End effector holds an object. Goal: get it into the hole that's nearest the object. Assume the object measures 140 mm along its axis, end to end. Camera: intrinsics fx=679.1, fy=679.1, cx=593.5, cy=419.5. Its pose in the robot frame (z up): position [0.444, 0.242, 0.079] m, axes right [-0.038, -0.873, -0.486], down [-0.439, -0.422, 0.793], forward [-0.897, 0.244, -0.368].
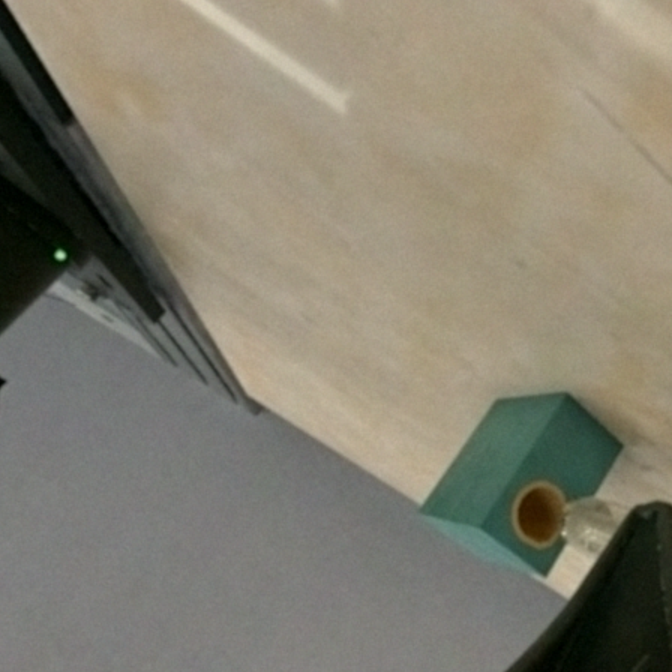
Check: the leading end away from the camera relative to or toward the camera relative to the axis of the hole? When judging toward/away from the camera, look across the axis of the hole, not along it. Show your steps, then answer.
Leading end at (577, 521), hole at (540, 515)
Gap along the axis ≈ 28.9 mm
Pushed straight in, it lands at (522, 511)
Its miss has a component of 18.9 px toward the camera
Scale that way ≈ 2.95 px/mm
Offset = 18.9 / 2.95 = 6.4 mm
=> toward
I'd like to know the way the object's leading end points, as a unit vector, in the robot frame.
[-0.73, 0.68, -0.09]
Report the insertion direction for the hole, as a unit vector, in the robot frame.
[-0.72, 0.69, 0.00]
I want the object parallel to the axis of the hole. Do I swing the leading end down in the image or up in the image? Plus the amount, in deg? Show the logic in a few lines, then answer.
Leading end at (577, 521)
10 mm back along its center line: (598, 528)
If it were straight, that would be at (600, 525)
The difference has a component of 3.1 px down in the image
At about 4.18 px/mm, that's 3.1 / 4.18 = 0.7 mm
Its rear end leans asin(0.7 / 10) = 4° that way, so its leading end points up in the image
=> down, 4°
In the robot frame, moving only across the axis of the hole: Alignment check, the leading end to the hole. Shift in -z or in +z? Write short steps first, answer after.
Move down in the image ≈ 0.0 mm, along [-0.29, -0.30, 0.91]
Move away from the camera ≈ 6.4 mm, along [-0.63, -0.66, -0.41]
z: 0.0 × 0.91 + 6.4 × -0.41 = -2.6 mm
=> -z
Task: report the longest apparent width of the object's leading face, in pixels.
50 px
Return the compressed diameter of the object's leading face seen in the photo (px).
42 px
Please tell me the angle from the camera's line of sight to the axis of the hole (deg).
31°
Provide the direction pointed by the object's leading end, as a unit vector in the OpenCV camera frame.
[-0.53, -0.04, 0.85]
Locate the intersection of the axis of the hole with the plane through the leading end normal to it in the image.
(597, 525)
